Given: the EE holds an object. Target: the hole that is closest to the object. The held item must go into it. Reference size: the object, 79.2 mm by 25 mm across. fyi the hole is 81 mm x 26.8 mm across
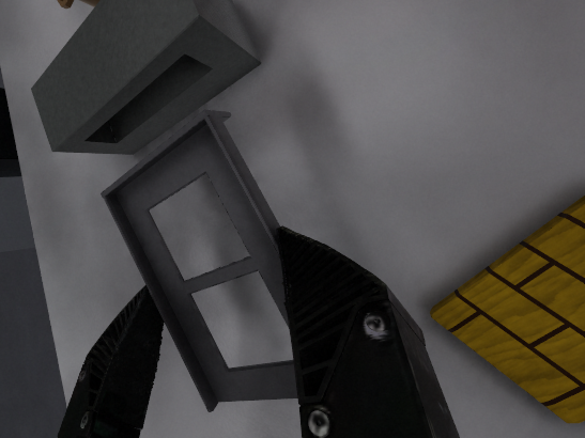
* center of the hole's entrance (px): (143, 107)
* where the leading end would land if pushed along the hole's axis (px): (138, 102)
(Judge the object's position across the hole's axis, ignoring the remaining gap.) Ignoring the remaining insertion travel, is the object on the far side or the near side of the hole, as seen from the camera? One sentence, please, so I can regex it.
It is on the near side.
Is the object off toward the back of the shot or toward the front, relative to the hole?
Toward the front
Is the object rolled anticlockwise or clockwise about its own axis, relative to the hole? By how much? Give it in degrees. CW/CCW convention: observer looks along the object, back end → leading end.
anticlockwise, 1°
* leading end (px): (159, 156)
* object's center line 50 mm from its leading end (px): (203, 241)
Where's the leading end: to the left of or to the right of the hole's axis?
left
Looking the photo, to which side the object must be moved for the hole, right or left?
Right
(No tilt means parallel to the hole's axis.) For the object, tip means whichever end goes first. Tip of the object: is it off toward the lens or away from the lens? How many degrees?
Toward the lens, 2°
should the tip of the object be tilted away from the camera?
yes
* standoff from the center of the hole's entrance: 32 mm
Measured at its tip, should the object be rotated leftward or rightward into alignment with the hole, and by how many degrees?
Rightward, 6°
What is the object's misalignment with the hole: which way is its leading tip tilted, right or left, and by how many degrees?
Left, 6 degrees
